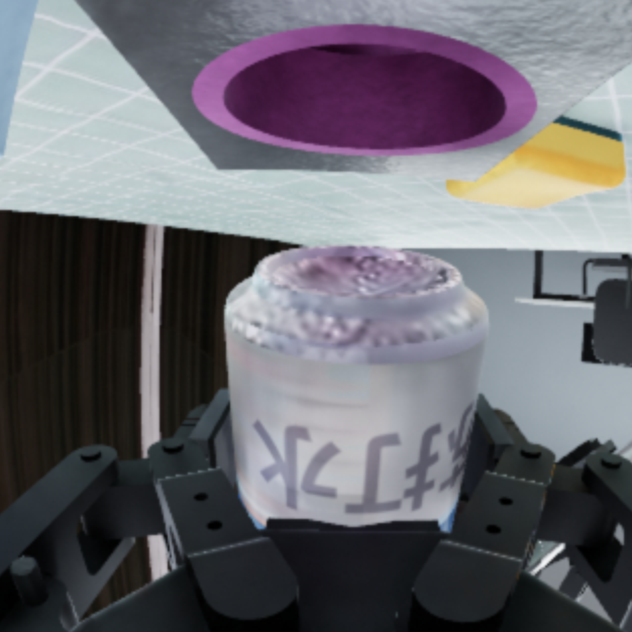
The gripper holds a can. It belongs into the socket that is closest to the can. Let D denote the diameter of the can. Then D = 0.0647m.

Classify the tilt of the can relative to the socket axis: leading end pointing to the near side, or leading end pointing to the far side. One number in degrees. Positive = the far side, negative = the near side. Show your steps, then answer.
If it were straight, the can would be seen about 86° from end-on
It's seen about 104° from end-on
Its tail end leans 104 - 86 = 18° to the far side, so its leading end points to the near side
Answer: -18
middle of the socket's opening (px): (364, 109)
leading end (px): (359, 265)
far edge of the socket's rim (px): (363, 148)
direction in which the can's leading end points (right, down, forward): [0.02, -0.91, -0.42]
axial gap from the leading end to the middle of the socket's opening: 38.4 mm
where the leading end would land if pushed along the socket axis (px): (364, 114)
